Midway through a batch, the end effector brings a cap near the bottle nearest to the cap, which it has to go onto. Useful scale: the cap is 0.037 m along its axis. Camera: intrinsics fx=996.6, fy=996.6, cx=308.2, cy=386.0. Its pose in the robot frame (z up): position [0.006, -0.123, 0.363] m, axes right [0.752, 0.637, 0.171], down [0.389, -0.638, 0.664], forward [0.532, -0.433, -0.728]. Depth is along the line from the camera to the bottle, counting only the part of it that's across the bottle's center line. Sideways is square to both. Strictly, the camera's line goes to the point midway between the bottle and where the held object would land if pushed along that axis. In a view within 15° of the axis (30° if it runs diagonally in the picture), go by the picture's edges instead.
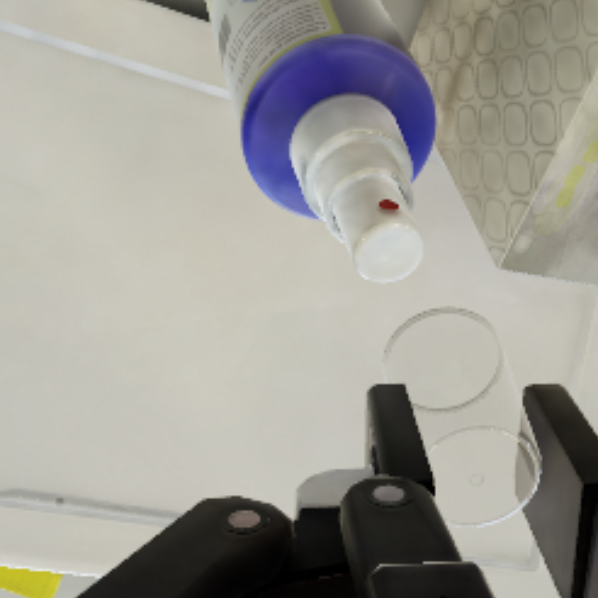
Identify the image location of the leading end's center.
(442, 361)
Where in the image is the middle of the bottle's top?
(389, 254)
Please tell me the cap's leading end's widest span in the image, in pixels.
122 px
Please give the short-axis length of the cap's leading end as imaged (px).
103 px
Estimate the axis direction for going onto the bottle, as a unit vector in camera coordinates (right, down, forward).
[-0.17, -0.66, 0.73]
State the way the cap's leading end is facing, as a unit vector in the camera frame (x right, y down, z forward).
[-0.03, -0.53, 0.85]
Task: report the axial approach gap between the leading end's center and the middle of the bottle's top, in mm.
37.2 mm
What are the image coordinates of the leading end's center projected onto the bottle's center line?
(434, 365)
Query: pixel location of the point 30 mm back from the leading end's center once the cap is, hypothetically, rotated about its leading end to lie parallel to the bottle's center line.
(491, 476)
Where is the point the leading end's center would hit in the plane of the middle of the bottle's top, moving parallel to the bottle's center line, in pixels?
(396, 250)
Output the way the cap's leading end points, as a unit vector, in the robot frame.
[0.22, -0.05, -0.97]
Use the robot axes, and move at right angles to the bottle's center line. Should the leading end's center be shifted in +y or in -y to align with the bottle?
-y
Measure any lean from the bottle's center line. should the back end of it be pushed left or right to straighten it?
right
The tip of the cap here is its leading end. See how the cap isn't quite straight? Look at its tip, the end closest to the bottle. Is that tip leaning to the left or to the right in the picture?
Right
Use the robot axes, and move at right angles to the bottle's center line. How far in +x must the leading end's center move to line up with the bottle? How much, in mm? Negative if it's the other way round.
-0.6
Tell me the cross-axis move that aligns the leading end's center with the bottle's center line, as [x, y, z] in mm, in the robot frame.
[-0.6, -1.6, 0.0]
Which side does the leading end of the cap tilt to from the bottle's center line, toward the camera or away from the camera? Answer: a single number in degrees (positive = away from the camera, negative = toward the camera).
12.8
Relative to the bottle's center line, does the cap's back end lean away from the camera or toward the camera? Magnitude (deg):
toward, 12.8°
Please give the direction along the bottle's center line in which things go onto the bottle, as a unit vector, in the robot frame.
[0.00, 0.00, -1.00]
